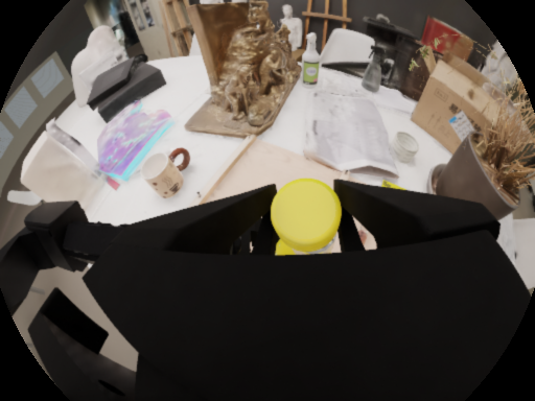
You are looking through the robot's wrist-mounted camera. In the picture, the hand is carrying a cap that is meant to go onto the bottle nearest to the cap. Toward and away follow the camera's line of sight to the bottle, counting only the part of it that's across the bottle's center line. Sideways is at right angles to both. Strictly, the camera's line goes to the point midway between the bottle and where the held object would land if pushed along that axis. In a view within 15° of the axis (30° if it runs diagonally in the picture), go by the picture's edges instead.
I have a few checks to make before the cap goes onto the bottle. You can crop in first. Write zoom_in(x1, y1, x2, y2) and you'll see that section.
zoom_in(240, 180, 360, 300)
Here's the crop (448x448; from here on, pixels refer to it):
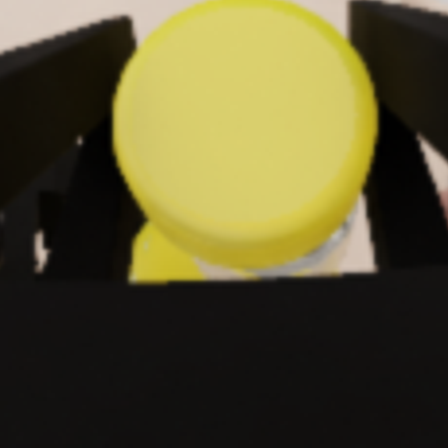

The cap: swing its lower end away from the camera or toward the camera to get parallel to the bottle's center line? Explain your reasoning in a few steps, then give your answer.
Lower end at (248, 152)
10 mm back along its center line: (245, 130)
If it were straight, that would be at (257, 120)
The difference has a component of 13.1 px toward the camera
At about 7.66 px/mm, that's 13.1 / 7.66 = 1.7 mm
Its upper end leans asin(1.7 / 10) = 10° that way, so its lower end points away from the camera
So: toward

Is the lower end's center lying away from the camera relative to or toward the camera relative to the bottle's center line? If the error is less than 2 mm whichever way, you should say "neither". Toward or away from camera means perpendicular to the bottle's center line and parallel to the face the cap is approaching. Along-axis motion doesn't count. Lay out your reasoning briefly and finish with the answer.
Lower end at (248, 152), bottle at (284, 187)
Gap along the axis ≈ 27.3 mm
Pushed straight on, it lands at (230, 214)
Its miss has a component of 44.5 px toward the camera
Scale that way ≈ 5.63 px/mm
Offset = 44.5 / 5.63 = 7.9 mm
So: toward

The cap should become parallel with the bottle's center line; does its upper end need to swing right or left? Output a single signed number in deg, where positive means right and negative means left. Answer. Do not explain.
5
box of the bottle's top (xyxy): [210, 120, 355, 259]
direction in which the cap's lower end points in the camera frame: [0.23, 0.35, 0.91]
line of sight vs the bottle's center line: 22°
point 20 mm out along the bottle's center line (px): (305, 141)
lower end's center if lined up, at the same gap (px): (315, 120)
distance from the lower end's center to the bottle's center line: 10.5 mm
